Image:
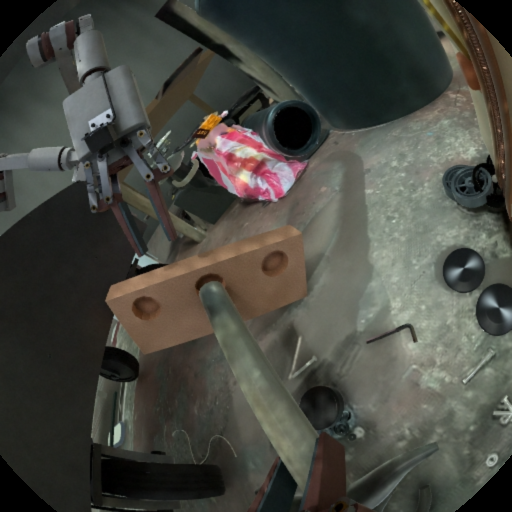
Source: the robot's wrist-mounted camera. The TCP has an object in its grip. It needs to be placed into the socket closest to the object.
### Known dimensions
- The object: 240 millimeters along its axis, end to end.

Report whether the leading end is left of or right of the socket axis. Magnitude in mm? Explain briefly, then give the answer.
Leading end at [211, 290], socket at [210, 287]
Gap along the axis ≈ 6.3 mm
Pushed straight in, it lands at [210, 287]
Its miss has a component of 0.1 px left
Scale that way ≈ 0.93 px/mm
Offset = 0.1 / 0.93 = 0.1 mm
Answer: left, 0.1 mm
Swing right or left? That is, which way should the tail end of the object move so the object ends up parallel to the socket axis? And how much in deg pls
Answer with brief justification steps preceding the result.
Leading end at [211, 290]
50 mm back along its center line: [227, 326]
If it were straight, that would be at [221, 322]
The difference has a component of 4.9 px right
At about 1.13 px/mm, that's 4.9 / 1.13 = 4.3 mm
Its tail end leans asin(4.3 / 50) = 5° that way, so its leading end points left
Answer: left, 5°
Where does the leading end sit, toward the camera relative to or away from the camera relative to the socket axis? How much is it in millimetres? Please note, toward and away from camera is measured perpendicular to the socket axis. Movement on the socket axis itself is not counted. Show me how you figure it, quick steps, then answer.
Leading end at [211, 290], socket at [210, 287]
Gap along the axis ≈ 6.3 mm
Pushed straight in, it lands at [210, 287]
Its miss has a component of 0.2 px away from the camera
Scale that way ≈ 0.78 px/mm
Offset = 0.2 / 0.78 = 0.3 mm
Answer: away, 0.3 mm
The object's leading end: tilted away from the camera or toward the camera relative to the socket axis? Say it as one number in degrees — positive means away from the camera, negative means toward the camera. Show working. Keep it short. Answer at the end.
Leading end at [211, 290]
50 mm back along its center line: [227, 326]
If it were straight, that would be at [221, 322]
The difference has a component of 7.4 px away from the camera
At about 0.81 px/mm, that's 7.4 / 0.81 = 9.1 mm
Its tail end leans asin(9.1 / 50) = 10° that way, so its leading end points toward the camera
Answer: -10
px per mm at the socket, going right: 0.9
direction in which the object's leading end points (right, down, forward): [-0.43, -0.55, 0.72]
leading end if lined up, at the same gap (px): [211, 290]
